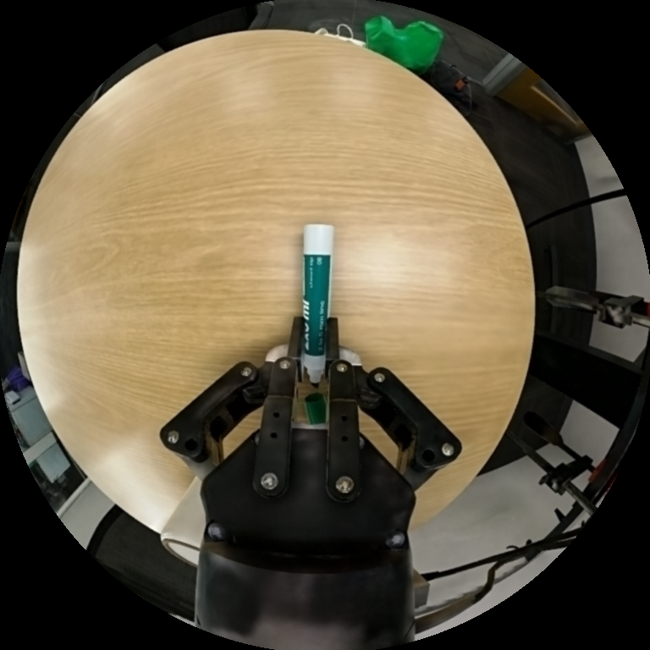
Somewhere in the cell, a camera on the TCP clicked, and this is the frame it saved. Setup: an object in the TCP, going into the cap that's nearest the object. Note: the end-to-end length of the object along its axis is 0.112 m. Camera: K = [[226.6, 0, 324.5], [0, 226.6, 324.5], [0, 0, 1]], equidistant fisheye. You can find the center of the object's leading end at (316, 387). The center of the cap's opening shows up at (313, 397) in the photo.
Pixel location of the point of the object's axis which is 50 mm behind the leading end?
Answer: (317, 323)
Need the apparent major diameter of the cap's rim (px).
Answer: 18 px
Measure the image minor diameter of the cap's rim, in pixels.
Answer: 8 px
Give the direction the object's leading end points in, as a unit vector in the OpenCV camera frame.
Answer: [-0.04, 0.95, 0.32]
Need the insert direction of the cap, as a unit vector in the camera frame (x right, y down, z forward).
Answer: [0.22, 0.95, 0.20]
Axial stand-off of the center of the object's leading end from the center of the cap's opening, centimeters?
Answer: 0.8 cm
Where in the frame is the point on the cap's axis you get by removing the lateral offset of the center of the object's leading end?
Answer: (311, 388)
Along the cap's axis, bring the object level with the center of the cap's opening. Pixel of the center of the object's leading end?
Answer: (318, 396)
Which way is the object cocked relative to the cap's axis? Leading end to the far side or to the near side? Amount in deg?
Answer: Far side, 9°
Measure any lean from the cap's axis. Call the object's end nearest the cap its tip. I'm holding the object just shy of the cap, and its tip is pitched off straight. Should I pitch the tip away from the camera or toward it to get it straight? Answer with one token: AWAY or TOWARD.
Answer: TOWARD
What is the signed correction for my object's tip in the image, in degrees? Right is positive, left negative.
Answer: 13°
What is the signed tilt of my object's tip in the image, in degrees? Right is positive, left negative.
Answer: -13°
